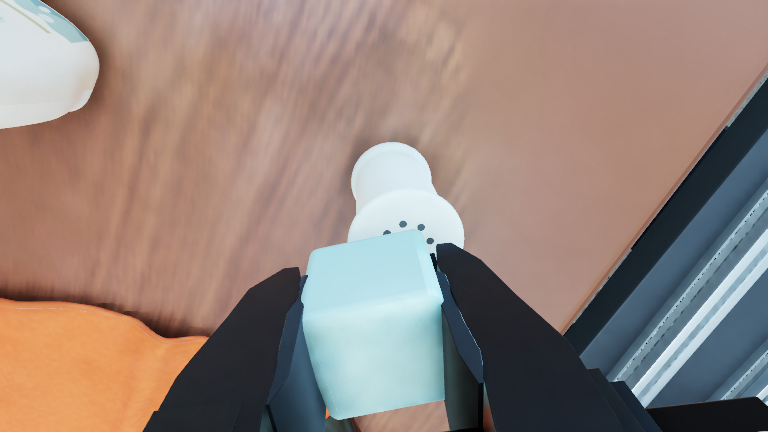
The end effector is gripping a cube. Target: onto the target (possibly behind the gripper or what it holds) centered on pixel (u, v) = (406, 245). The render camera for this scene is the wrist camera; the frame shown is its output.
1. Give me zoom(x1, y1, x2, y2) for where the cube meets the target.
zoom(220, 142, 510, 432)
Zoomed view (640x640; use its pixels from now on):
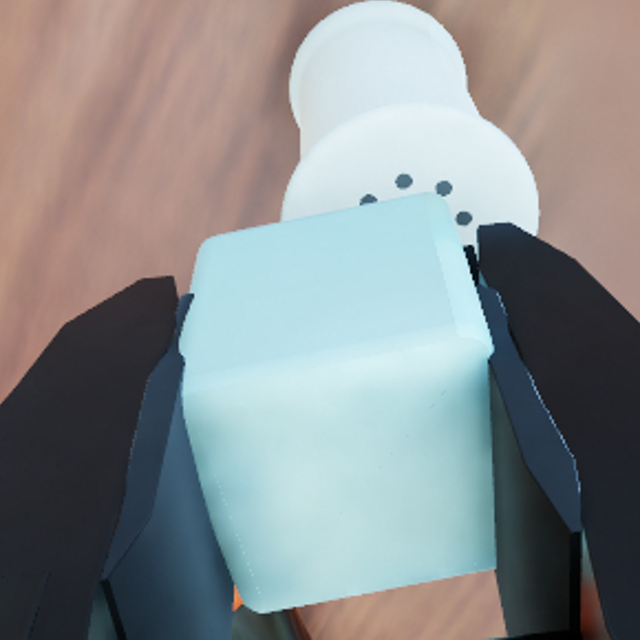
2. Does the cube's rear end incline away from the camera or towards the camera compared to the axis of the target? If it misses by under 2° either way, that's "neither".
neither
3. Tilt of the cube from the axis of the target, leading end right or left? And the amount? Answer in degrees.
1° right
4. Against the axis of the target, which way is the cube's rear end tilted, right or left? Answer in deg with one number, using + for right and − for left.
-1
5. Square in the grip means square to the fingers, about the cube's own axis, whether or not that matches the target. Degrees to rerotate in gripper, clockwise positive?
+6°
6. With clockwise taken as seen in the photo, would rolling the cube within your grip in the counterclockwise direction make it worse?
Yes
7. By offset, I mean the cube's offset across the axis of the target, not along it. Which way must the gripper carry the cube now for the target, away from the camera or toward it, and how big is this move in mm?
Toward the camera, 2 mm.
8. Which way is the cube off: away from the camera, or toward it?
away
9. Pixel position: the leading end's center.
(345, 309)
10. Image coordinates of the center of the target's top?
(411, 228)
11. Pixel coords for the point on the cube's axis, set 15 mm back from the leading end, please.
(351, 407)
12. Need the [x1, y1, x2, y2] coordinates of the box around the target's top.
[281, 107, 541, 336]
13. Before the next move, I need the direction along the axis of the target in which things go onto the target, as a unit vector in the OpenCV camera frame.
[-0.06, -0.41, 0.91]
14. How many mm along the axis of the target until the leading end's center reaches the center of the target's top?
11 mm
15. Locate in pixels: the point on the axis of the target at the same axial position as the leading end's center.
(423, 277)
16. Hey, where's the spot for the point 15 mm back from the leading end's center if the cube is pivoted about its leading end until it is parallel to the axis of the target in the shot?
(352, 404)
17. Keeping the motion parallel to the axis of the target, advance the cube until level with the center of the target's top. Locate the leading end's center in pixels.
(340, 258)
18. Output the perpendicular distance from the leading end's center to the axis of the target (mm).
9
